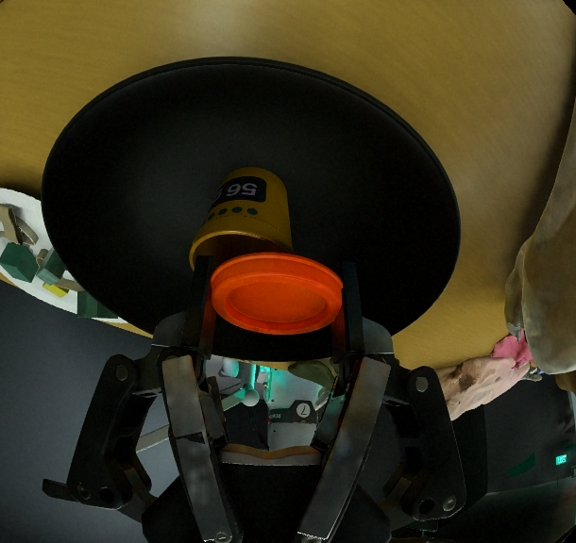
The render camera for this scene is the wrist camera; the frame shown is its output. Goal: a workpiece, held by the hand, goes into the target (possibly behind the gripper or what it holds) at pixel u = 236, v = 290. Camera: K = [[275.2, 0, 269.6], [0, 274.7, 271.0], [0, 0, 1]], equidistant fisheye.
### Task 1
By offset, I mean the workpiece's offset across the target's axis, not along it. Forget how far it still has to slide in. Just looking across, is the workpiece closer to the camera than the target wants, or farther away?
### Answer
closer
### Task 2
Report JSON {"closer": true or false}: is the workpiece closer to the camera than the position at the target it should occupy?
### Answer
{"closer": true}
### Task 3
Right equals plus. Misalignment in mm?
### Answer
16.0 mm
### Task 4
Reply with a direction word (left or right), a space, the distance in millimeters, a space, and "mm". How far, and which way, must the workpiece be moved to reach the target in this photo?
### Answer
left 16.0 mm
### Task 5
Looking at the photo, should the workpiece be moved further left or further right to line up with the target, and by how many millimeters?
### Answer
Further left, 16.0 mm
